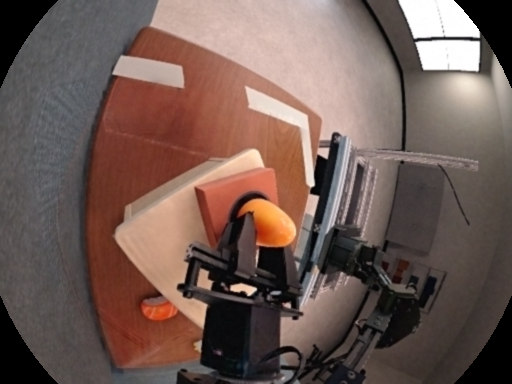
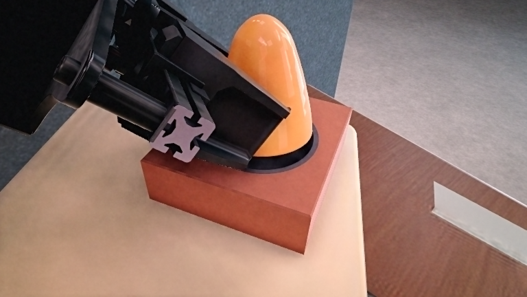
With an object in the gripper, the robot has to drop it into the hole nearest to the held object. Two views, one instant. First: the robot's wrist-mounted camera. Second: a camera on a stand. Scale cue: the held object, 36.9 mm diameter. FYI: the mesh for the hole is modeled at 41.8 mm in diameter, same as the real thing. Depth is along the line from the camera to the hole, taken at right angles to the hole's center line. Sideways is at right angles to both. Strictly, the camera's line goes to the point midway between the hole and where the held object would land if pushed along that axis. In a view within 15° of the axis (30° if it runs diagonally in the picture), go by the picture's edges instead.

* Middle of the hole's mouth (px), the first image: [252, 218]
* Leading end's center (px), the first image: [256, 220]
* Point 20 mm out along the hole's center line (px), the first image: [267, 225]
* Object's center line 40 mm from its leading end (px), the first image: [285, 233]
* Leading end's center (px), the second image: [264, 133]
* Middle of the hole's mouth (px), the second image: [261, 133]
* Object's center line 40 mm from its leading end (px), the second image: [262, 30]
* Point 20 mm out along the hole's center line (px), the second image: [264, 90]
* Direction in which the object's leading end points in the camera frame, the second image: [0.02, 0.84, 0.55]
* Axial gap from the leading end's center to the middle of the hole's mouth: 2 mm
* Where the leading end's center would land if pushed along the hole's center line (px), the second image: [264, 138]
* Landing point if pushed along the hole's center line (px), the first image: [254, 219]
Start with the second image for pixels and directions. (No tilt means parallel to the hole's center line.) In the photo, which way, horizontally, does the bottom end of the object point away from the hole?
Right
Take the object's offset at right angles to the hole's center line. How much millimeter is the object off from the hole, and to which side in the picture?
1 mm to the right
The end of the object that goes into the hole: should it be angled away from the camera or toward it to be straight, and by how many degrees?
Away from the camera, 8°
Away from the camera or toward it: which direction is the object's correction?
Away from the camera.
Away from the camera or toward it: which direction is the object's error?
Toward the camera.
